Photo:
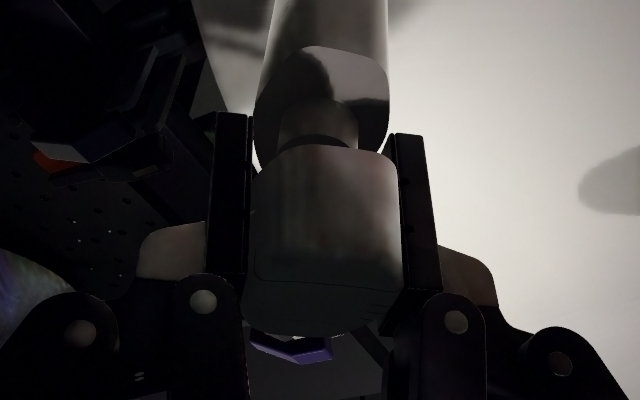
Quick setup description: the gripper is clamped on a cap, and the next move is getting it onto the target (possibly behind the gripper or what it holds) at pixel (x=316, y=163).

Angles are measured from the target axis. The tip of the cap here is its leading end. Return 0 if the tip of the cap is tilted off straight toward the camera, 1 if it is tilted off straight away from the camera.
0

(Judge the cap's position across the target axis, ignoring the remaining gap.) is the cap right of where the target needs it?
yes

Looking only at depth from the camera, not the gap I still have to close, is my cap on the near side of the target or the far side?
It's on the near side.

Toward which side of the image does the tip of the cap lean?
Left

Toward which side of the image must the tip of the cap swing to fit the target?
Right

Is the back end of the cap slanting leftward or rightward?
It slants rightward.
